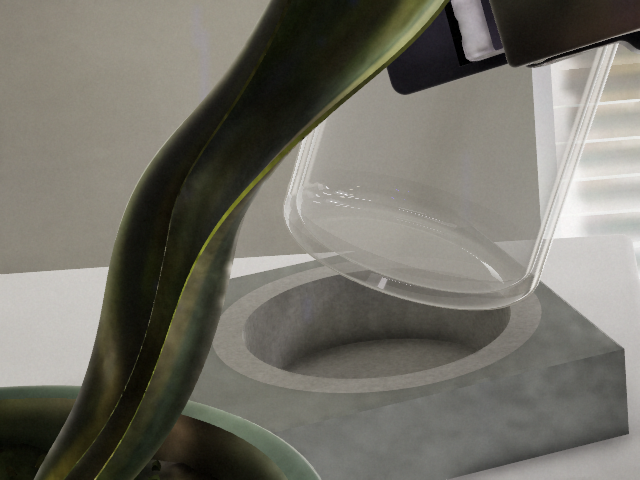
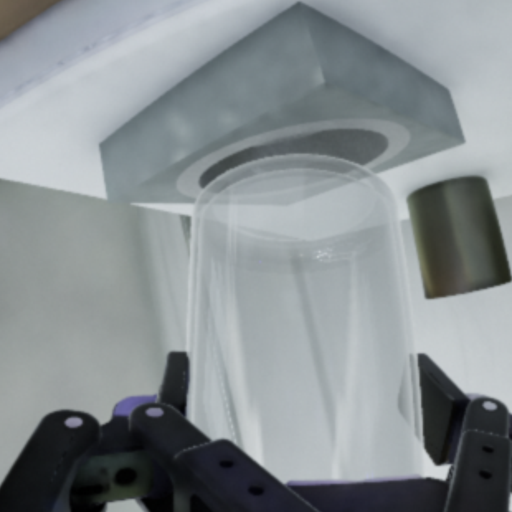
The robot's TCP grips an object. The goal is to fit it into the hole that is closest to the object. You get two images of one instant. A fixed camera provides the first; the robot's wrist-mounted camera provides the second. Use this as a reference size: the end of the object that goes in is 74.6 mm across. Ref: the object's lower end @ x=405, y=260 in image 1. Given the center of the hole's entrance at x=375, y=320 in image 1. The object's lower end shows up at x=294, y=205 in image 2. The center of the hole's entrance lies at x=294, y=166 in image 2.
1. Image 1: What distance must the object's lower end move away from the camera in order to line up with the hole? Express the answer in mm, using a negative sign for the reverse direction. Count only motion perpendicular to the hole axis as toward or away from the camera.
-0.7

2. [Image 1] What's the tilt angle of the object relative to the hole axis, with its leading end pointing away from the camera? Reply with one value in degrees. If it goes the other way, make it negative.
-2

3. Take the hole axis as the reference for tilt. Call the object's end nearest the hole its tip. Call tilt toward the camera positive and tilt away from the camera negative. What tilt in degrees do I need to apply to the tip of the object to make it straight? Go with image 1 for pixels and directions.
-2°

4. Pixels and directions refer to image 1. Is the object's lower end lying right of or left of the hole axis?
right

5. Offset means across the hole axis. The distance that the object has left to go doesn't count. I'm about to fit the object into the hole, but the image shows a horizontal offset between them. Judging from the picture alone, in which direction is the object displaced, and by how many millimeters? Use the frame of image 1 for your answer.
Right, 9.8 mm.
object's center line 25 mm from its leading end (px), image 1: x=430, y=178
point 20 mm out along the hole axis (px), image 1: x=369, y=255
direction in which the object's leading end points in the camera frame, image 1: [-0.27, 0.91, 0.33]
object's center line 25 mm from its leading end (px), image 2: x=297, y=268
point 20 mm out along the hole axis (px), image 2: x=305, y=215
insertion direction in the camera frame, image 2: [-0.19, -0.98, 0.07]
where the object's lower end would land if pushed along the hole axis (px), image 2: x=283, y=161
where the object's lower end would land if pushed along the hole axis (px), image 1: x=410, y=316
